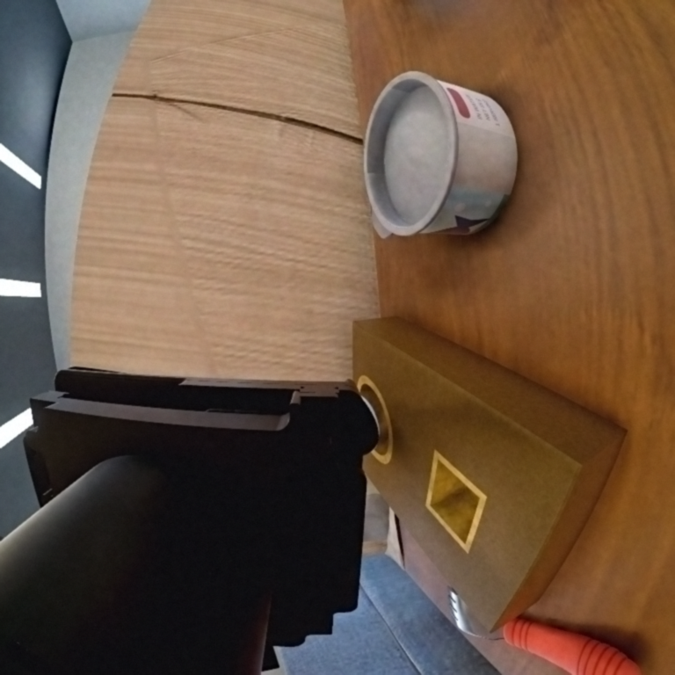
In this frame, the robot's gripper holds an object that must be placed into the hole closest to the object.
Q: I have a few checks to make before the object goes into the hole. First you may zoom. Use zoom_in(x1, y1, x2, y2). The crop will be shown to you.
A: zoom_in(290, 350, 440, 500)
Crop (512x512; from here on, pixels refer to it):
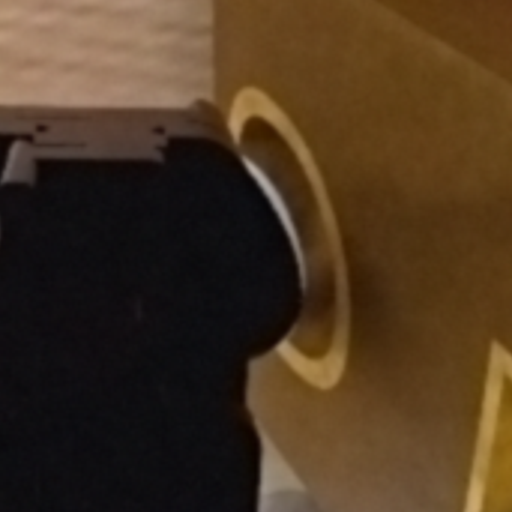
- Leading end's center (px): (241, 245)
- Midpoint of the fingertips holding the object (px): (129, 272)
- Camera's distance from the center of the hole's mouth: 19.3 cm
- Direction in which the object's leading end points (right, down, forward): [0.78, -0.04, 0.63]
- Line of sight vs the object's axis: 49 degrees
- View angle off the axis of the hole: 67 degrees
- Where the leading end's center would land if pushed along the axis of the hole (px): (282, 235)
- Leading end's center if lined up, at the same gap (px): (242, 247)

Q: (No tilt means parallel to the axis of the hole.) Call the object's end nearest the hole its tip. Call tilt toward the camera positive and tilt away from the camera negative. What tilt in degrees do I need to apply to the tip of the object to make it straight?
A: +20°

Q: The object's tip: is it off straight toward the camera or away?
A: Away, by 20°.

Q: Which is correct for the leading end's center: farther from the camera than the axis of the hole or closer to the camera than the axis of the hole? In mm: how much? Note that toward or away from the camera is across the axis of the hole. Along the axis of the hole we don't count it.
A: 0 mm
